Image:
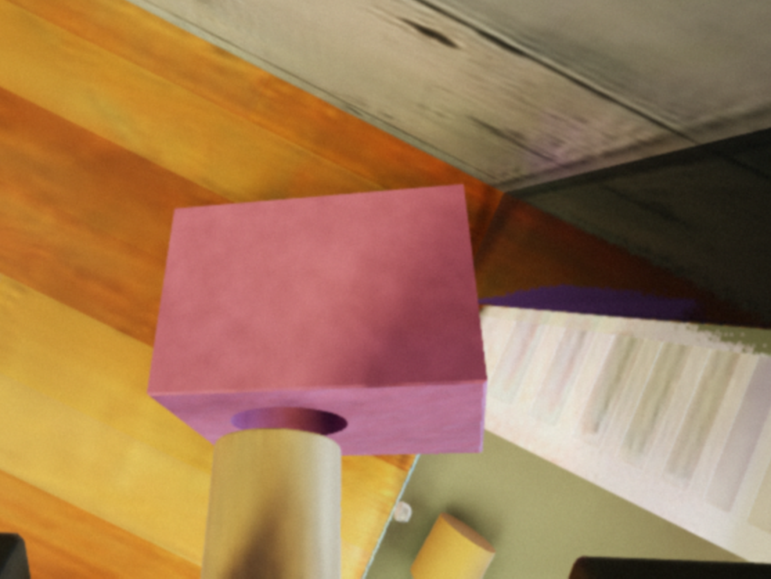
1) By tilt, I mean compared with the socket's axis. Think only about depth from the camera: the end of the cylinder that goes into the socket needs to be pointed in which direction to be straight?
Toward the camera
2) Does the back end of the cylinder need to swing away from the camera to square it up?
Yes
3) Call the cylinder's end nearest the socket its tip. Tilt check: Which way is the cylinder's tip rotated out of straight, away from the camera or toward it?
The tip is rotated 3° away from the camera.
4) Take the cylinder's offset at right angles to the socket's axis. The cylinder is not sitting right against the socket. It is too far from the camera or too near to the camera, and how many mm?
Too near to the camera, by 18.1 mm.
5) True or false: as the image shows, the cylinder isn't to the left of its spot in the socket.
False
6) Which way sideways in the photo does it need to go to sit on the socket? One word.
right
